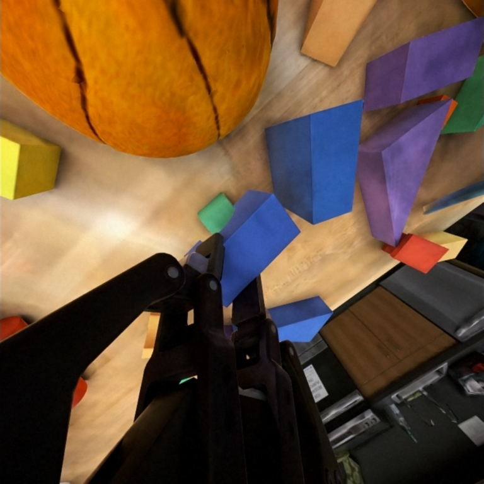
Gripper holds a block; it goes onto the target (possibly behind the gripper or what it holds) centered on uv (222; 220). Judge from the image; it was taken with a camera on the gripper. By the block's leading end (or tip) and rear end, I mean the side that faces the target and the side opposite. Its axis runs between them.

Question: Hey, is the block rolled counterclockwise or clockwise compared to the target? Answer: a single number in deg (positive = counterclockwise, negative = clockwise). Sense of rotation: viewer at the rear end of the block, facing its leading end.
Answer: 2
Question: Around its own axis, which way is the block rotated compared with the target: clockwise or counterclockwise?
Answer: Counterclockwise
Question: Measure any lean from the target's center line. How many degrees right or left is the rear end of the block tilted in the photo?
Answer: 8° right.
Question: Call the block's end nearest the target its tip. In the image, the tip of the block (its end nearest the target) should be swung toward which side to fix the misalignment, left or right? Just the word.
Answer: right
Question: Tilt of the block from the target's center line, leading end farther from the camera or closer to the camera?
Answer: Farther
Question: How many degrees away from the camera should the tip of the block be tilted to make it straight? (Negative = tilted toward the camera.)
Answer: -4°
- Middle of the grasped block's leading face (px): [231, 236]
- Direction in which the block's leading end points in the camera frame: [-0.35, -0.34, 0.87]
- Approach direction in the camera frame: [-0.25, -0.46, 0.85]
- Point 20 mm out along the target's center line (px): [225, 227]
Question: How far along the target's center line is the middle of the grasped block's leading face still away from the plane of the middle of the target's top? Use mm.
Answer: Unclear at this size: about 23 to 41 mm. A closer look would settle it.
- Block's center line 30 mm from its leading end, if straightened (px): [239, 255]
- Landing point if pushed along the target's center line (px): [224, 221]
